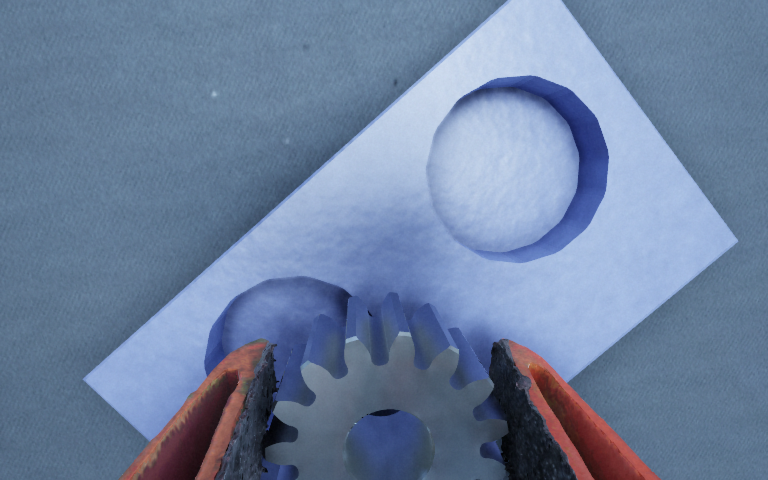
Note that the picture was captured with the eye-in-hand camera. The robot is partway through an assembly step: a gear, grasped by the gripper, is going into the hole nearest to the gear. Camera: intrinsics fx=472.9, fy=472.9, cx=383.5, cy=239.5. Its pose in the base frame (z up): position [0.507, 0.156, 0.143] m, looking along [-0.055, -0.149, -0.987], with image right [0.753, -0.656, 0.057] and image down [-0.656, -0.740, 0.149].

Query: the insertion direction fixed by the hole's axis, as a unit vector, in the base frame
[0.00, 0.00, -1.00]
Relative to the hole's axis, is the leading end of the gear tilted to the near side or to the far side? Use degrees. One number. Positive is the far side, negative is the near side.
0
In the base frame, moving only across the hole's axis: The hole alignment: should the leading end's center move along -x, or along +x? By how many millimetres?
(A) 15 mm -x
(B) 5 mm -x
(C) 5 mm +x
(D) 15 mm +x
A
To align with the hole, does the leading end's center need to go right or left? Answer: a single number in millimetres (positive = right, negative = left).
-20
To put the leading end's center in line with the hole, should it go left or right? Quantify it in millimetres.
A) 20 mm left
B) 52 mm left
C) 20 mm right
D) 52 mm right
A
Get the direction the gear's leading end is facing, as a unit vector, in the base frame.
[0.01, 0.01, -1.00]
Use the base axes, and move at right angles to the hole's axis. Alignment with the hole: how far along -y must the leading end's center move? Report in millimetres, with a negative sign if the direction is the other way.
-13
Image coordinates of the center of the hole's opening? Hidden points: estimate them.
[296, 363]
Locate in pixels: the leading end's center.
[381, 383]
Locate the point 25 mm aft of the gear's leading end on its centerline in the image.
[388, 451]
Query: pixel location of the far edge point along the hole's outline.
[289, 446]
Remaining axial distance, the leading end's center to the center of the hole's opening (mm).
12 mm
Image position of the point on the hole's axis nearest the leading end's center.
[289, 385]
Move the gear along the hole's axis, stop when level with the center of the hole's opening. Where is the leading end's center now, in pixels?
[379, 362]
